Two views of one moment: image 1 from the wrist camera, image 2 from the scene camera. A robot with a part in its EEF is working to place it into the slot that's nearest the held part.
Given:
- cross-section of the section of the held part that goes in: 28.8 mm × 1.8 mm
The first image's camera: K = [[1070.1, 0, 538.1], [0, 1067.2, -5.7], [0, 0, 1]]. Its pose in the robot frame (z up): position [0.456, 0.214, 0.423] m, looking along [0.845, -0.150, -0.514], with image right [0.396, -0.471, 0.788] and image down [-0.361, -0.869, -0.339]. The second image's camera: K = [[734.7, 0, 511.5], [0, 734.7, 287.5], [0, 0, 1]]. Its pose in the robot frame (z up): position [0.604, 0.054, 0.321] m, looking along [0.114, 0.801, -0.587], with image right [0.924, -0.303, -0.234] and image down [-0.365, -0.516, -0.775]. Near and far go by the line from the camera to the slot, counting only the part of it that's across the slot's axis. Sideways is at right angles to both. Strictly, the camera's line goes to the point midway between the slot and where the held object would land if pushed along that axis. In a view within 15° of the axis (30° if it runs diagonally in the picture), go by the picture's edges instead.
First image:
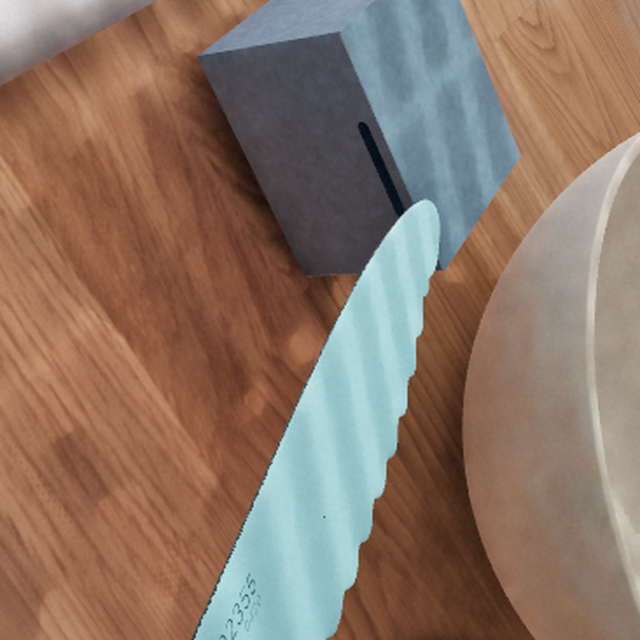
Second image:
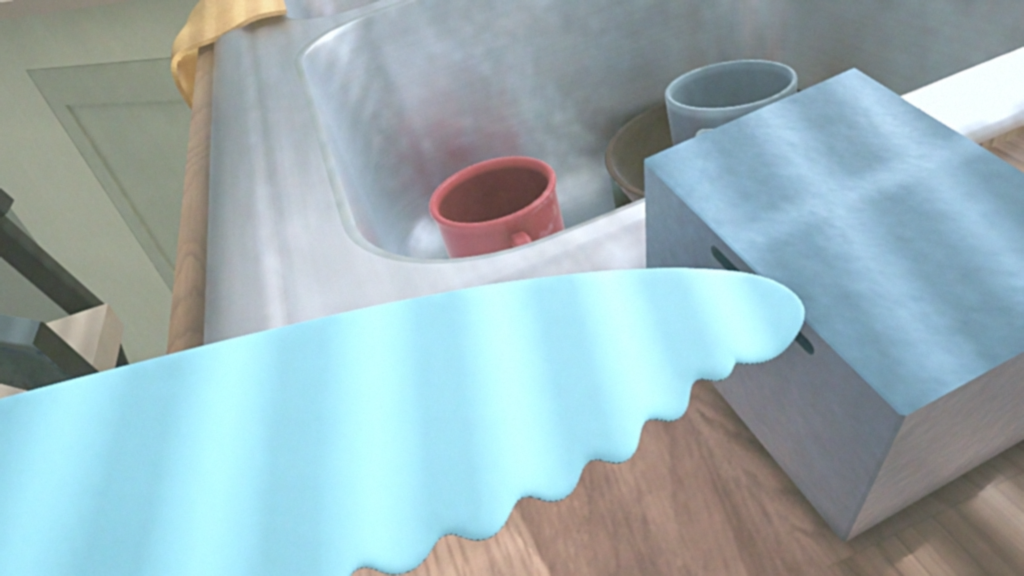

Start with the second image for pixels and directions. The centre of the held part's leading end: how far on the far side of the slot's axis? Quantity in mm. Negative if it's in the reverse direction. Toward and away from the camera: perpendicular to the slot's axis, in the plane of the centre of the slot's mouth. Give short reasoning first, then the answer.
The second image: leading end at [797, 298], slot at [758, 296]
The first image: leading end at [435, 212], slot at [382, 170]
Let g be the gap along the axis, d the offset away from the second image's camera, and s the offset downward in the second image
s ≈ 3.3 mm
In the second image it looks -5.2 mm out along the axis: 0.89 g + 0.45 d - 0.01 s = -5.2
In the first image it looks 17.8 mm across the axis (right is positive): -0.91 d + 0.41 s = 17.8
Solving: g = 3.3 mm, d = -18.1 mm
Answer: -18.1

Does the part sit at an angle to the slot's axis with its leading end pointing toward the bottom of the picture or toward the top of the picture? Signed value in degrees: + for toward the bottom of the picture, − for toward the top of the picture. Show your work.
Leading end at [797, 298]
50 mm back along its center line: [514, 367]
If it were straight, that would be at [524, 434]
The difference has a component of 62.4 px toward the top of the picture
At about 6.91 px/mm, that's 62.4 / 6.91 = 9.0 mm
Its rear end leans asin(9.0 / 50) = 10° that way, so its leading end points toward the bottom of the picture
Answer: 10

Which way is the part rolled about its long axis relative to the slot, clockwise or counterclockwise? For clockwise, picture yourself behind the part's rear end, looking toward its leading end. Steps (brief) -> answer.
Across its leading end, its midline runs from [785, 282] to [811, 315]
Matched to the slot, that would run from [784, 284] to [811, 313]
So it's rolled about 6° clockwise
Answer: Clockwise

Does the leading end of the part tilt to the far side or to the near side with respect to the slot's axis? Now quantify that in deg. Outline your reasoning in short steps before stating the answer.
If it were straight, the part would be seen about 61° from end-on
It's seen about 51° from end-on
Its rear end leans 61 - 51 = 10° to the near side, so its leading end points to the far side
Answer: Far side, 10°
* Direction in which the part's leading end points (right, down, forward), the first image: [0.14, -0.33, 0.93]
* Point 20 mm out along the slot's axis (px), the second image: [668, 341]
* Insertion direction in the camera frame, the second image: [0.90, -0.41, 0.18]
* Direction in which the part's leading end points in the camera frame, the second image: [0.93, -0.19, 0.32]
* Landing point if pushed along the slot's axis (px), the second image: [814, 290]
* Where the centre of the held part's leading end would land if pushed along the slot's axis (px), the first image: [441, 204]
